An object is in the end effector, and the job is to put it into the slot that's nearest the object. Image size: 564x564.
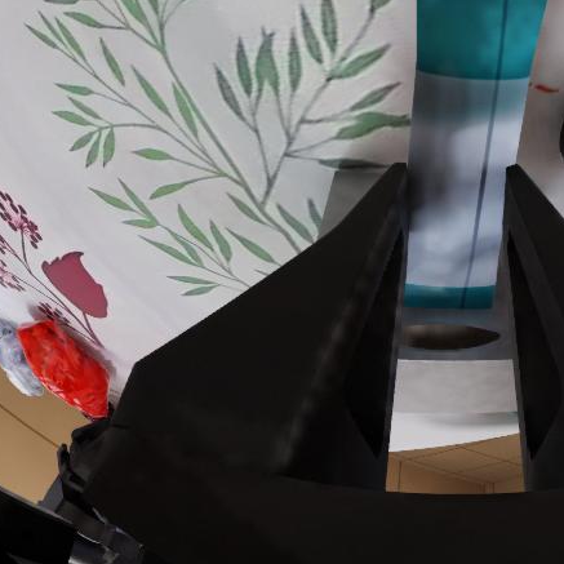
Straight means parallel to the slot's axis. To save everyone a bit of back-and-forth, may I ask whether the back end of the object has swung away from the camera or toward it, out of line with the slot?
Away

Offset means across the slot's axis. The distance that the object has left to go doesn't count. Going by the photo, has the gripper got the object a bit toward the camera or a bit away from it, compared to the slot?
A bit away from the camera, 10 mm.

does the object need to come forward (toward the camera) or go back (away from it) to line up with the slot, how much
forward, 10 mm

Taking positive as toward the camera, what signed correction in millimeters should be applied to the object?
+10 mm

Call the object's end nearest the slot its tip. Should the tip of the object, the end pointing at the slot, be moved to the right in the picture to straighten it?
Yes

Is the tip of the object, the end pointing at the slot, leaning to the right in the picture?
No

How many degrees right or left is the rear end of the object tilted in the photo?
2° right.
